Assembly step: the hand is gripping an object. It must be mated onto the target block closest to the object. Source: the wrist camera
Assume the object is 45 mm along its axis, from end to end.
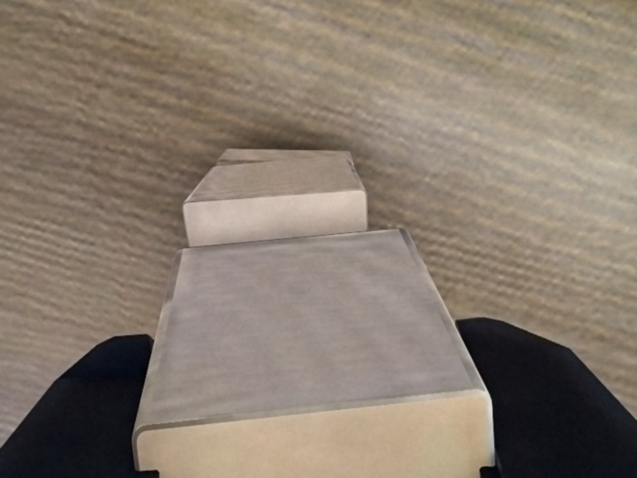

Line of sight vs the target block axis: 21.9°
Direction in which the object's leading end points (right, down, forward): [-0.04, -0.44, 0.90]

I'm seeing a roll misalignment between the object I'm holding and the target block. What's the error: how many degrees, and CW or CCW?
2.1° CCW

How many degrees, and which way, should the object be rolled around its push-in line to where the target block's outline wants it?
2.1° clockwise.
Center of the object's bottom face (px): [305, 329]

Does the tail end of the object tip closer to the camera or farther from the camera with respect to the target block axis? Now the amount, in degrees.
Farther, 7.9°
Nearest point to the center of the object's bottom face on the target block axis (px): [274, 327]
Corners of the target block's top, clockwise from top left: [180, 201], [367, 187], [375, 346], [204, 358]
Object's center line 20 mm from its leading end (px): [307, 435]
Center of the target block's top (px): [281, 277]
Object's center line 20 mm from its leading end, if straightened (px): [301, 414]

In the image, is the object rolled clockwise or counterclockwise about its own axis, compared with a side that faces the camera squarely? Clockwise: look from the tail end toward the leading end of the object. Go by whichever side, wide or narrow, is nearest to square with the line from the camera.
Counterclockwise
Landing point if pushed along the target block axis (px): [307, 278]

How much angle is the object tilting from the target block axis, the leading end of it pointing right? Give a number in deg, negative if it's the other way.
-2.9

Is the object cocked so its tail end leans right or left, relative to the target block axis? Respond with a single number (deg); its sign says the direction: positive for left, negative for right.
-2.9

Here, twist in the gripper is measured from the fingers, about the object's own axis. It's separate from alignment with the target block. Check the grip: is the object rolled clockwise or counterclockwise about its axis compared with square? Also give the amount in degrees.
Counterclockwise, 2.5°

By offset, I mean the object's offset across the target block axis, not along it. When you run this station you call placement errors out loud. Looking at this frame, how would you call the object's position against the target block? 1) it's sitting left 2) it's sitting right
2
